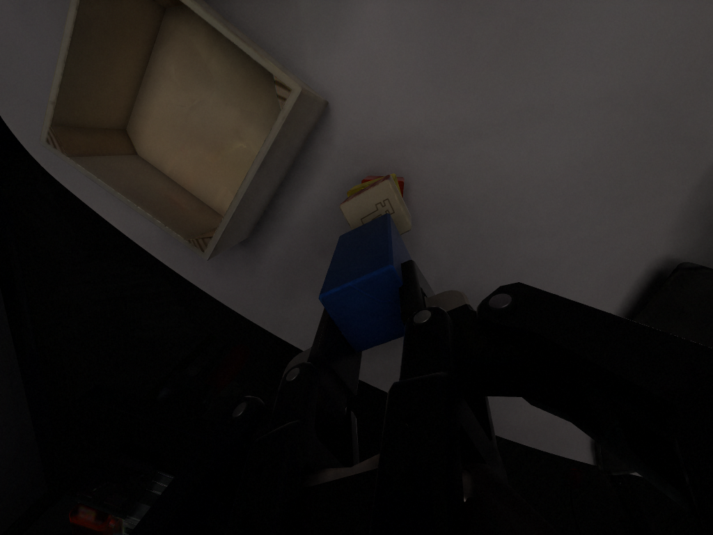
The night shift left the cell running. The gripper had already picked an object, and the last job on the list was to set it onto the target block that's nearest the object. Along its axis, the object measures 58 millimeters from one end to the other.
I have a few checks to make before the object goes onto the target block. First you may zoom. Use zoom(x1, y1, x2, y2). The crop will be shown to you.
zoom(270, 100, 520, 350)
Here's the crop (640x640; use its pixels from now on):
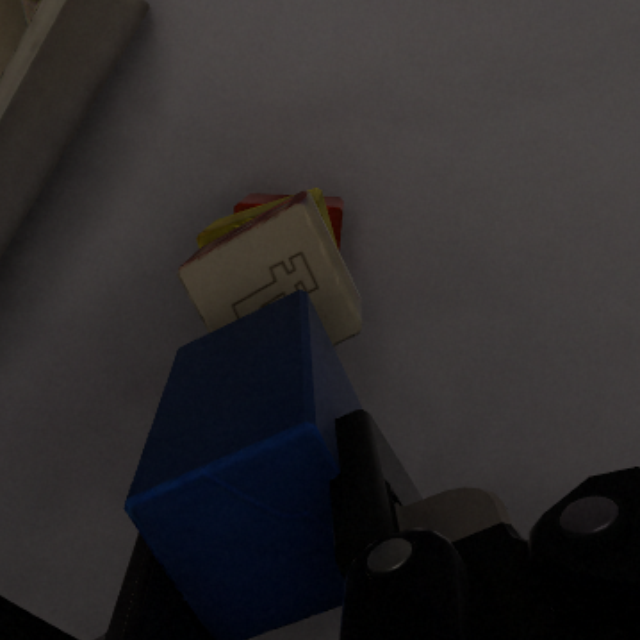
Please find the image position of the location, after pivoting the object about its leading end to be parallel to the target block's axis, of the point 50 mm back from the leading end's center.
(237, 487)
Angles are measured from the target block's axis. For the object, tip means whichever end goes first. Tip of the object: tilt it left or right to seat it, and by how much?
Right by 5.6°
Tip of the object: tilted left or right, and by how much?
Left by 5.6°
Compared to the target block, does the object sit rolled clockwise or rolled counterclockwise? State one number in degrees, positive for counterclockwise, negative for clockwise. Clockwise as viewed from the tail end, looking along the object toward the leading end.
-1.4
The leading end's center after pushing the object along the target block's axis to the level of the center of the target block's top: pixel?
(272, 368)
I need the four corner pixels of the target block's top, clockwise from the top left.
(172, 270), (300, 200), (366, 333), (240, 392)
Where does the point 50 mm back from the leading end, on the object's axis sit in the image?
(262, 515)
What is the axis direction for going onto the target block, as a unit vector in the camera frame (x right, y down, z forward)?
[0.15, -0.37, 0.92]
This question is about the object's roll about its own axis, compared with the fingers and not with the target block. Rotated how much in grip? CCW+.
-2.9°
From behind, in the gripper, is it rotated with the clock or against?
with
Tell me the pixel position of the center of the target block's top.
(268, 301)
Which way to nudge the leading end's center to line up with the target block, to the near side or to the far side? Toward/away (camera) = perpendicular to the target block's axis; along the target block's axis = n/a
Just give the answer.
near side
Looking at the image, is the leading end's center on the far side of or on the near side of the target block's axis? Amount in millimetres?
far side, 13.4 mm
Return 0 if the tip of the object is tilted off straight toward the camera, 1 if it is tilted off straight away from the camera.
0
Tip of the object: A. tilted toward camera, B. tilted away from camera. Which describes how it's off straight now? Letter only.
A
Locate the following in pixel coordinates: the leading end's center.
(269, 379)
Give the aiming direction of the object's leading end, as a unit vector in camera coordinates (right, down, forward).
[0.08, -0.46, 0.89]
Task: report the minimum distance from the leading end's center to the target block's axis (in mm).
14.5 mm
